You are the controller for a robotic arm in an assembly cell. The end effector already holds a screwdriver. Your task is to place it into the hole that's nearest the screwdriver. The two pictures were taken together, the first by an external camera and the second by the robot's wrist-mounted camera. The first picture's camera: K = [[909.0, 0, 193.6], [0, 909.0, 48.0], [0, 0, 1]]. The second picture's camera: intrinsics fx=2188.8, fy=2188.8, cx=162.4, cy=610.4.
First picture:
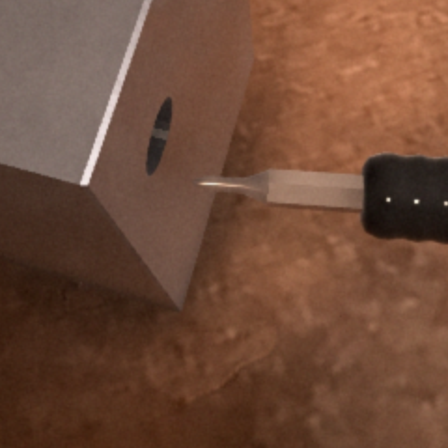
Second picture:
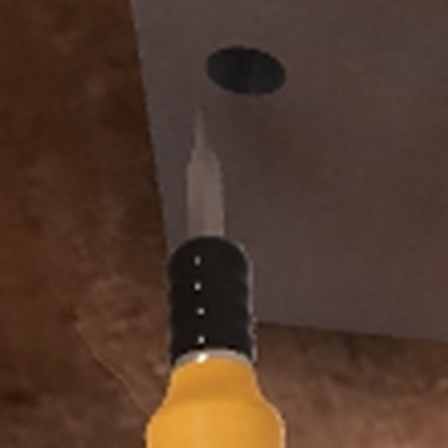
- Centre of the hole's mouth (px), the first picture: (159, 136)
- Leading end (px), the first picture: (192, 182)
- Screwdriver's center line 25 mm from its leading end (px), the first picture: (406, 197)
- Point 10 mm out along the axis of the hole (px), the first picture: (238, 156)
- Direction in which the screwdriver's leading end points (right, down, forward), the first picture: [-0.99, -0.05, 0.10]
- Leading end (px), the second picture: (200, 105)
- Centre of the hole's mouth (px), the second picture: (245, 71)
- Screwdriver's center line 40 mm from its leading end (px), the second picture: (214, 406)
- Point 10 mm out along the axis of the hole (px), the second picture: (233, 141)
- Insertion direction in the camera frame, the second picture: [0.16, -0.92, 0.34]
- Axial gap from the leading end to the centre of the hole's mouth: 6 mm
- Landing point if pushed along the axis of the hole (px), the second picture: (208, 66)
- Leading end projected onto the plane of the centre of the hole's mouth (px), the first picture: (148, 170)

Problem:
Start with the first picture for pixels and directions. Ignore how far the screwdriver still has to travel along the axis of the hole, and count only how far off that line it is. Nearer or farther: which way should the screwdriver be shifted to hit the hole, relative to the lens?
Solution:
Farther

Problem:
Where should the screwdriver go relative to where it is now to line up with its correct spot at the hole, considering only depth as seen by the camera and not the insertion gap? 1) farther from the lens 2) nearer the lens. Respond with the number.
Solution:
1

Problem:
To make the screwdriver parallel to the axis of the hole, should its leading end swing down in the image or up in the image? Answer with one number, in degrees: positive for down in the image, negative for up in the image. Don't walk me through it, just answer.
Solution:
-11

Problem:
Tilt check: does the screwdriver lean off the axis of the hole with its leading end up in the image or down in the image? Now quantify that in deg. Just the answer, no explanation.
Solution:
Down, 11 degrees

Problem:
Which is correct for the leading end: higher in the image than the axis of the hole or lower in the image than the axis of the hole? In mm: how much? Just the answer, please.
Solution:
Lower, 4 mm

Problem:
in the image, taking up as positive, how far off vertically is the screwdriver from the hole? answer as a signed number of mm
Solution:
-4 mm

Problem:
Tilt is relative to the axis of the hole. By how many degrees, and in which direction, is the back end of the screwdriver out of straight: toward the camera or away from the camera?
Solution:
4°, away from the camera
